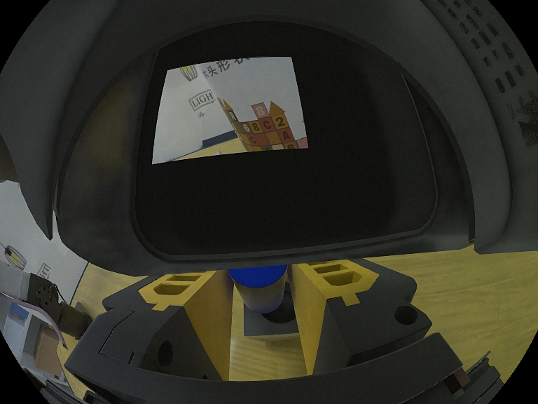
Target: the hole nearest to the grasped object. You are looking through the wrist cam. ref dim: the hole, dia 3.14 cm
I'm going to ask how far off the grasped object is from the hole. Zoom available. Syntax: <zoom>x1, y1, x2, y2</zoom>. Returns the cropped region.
<zoom>180, 200, 340, 360</zoom>
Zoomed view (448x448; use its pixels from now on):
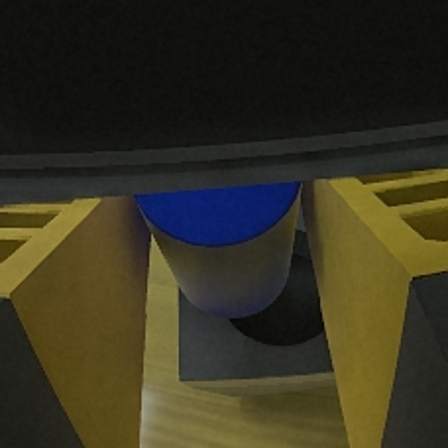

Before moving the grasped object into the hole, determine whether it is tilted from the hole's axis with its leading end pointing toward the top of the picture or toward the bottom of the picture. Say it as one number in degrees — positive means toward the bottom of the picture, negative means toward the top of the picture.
0.4

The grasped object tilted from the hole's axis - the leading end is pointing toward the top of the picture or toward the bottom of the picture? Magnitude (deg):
0.4 deg down

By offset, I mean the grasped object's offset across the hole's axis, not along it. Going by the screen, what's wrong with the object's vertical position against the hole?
It's high

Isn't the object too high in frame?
Yes

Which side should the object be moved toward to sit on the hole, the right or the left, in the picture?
right
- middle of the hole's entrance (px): (281, 285)
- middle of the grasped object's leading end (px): (232, 264)
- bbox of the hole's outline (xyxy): [218, 227, 345, 345]
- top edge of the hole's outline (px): (280, 227)
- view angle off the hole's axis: 14.1 deg
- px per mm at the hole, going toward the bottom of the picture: 3.8
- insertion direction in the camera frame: [0.02, 0.67, 0.74]
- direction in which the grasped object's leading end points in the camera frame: [0.02, 0.67, 0.74]
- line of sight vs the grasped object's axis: 16.7 deg

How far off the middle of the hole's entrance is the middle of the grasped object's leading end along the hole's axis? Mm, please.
Can't tell exactly when looking along the axis: roughly 0 to 5 mm. A look from the side would settle it.
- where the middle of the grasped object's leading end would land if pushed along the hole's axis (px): (232, 266)
